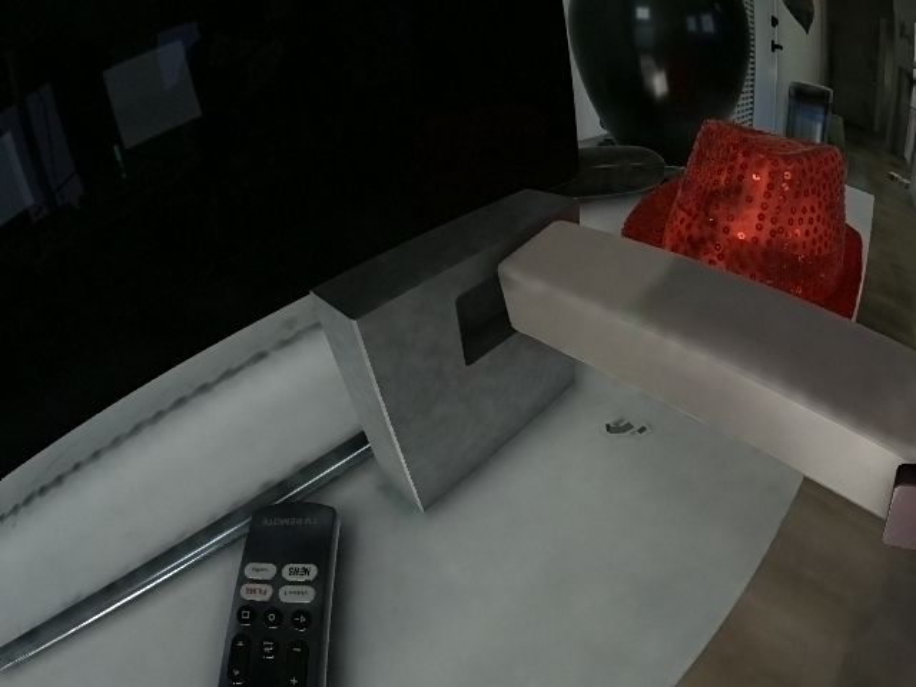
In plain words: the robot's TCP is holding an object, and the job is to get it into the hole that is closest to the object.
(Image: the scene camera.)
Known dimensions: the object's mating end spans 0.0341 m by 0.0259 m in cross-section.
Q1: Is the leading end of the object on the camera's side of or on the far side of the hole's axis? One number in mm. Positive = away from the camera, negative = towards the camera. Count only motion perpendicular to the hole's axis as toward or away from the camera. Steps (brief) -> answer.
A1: Leading end at (532, 271), hole at (499, 309)
Gap along the axis ≈ 2.3 mm
Pushed straight in, it lands at (527, 269)
Its miss has a component of 10.9 px away from the camera
Scale that way ≈ 1.73 px/mm
Offset = 10.9 / 1.73 = 6.3 mm
Final answer: +6.3
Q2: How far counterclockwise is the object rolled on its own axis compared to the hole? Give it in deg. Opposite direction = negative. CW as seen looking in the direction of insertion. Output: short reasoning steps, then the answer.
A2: Across its leading end, its midline runs from (501, 297) to (560, 248)
Matched to the hole, that would run from (500, 290) to (560, 254)
So it's rolled about 10° counterclockwise
Final answer: +10
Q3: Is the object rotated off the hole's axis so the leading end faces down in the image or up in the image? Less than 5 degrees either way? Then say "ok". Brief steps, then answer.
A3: Leading end at (532, 271)
50 mm back along its center line: (663, 323)
If it were straight, that would be at (664, 322)
The difference has a component of 1.4 px down in the image
At about 3.48 px/mm, that's 1.4 / 3.48 = 0.4 mm
Its tail end leans asin(0.4 / 50) = 0° that way
Final answer: ok
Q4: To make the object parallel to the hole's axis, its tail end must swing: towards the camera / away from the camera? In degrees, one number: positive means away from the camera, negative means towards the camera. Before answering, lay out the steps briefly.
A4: If it were straight, the object would be seen about 55° from end-on
It's seen about 54° from end-on
Its tail end leans 55 - 54 = 1° towards the camera, so its leading end points away from the camera
Final answer: +1
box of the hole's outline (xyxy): [454, 253, 534, 368]
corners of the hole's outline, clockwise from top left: (454, 298), (531, 253), (534, 319), (465, 368)
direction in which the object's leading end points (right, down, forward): [-0.65, -0.38, 0.66]
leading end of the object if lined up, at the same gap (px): (504, 312)
